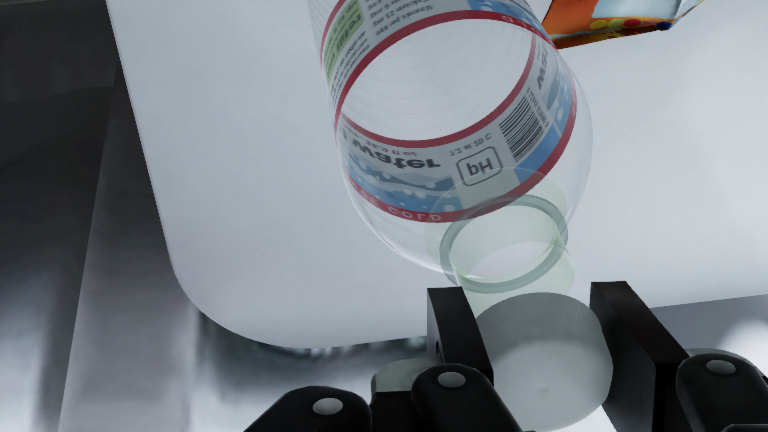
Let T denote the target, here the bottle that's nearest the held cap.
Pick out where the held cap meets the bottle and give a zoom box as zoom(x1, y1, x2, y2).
zoom(350, 112, 670, 432)
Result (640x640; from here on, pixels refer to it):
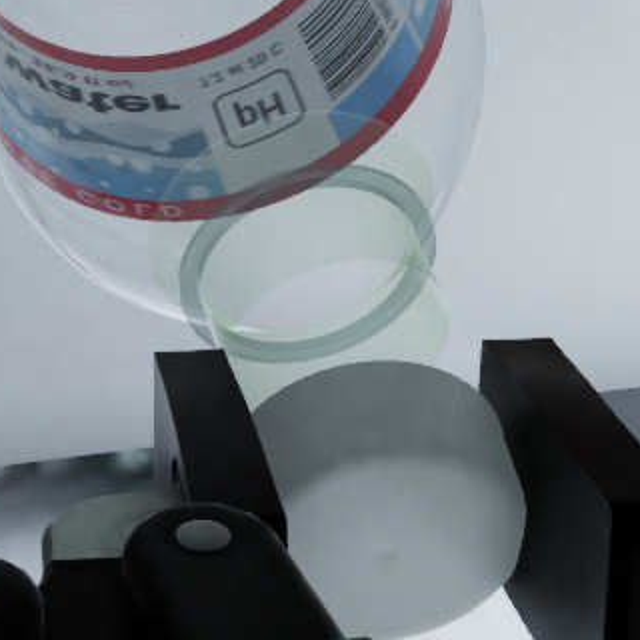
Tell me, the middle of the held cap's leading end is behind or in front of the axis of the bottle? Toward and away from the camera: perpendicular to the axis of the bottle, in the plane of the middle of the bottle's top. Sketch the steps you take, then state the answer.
Leading end at [362, 466], bottle at [309, 273]
Gap along the axis ≈ 25.1 mm
Pushed straight on, it lands at [297, 290]
Its miss has a component of 11.7 px away from the viewer
Scale that way ≈ 6.39 px/mm
Offset = 11.7 / 6.39 = 1.8 mm
Final answer: Behind
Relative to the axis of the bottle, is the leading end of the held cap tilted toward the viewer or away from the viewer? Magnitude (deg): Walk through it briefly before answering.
If it were straight, the held cap would be seen about 53° from end-on
It's seen about 47° from end-on
Its tail end leans 53 - 47 = 6° toward the viewer, so its leading end points away from the viewer
Final answer: 6° away
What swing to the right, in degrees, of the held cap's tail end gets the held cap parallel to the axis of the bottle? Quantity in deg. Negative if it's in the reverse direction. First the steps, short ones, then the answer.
Leading end at [362, 466]
10 mm back along its center line: [383, 544]
If it were straight, that would be at [392, 549]
The difference has a component of 7.1 px to the left
At about 10.85 px/mm, that's 7.1 / 10.85 = 0.7 mm
Its tail end leans asin(0.7 / 10) = 4° that way, so its leading end points to the right
Final answer: 4
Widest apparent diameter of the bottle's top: 265 px
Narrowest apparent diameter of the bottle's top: 182 px
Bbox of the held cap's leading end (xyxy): [222, 360, 503, 563]
